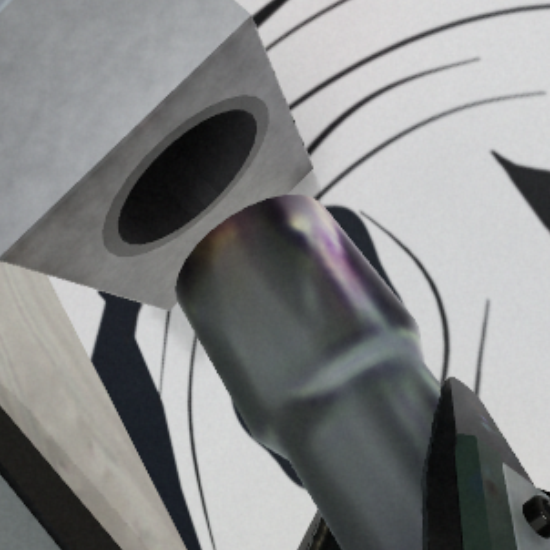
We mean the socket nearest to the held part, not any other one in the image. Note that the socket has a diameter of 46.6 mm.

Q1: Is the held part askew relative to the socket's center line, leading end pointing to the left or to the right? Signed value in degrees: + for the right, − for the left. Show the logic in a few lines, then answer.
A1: Leading end at (255, 260)
50 mm back along its center line: (371, 432)
If it were straight, that would be at (405, 414)
The difference has a component of 34.4 px to the left
At about 4.66 px/mm, that's 34.4 / 4.66 = 7.4 mm
Its back end leans asin(7.4 / 50) = 9° that way, so its leading end points to the right
So: 9
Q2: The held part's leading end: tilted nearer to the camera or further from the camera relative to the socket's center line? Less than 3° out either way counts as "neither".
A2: Further
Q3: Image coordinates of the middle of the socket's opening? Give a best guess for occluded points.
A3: (190, 179)
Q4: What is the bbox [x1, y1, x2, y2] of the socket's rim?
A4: [118, 110, 256, 244]
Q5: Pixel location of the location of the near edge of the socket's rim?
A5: (163, 150)
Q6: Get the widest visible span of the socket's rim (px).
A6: 181 px
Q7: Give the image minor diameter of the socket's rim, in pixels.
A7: 71 px
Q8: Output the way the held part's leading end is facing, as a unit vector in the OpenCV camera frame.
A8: [-0.49, -0.65, 0.58]
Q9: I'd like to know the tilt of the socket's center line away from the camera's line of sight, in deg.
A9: 67°
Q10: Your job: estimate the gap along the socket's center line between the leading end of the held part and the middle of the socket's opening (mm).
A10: 27.8 mm
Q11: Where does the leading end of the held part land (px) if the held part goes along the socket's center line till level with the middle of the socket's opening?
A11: (183, 185)
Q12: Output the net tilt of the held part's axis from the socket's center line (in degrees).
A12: 19°
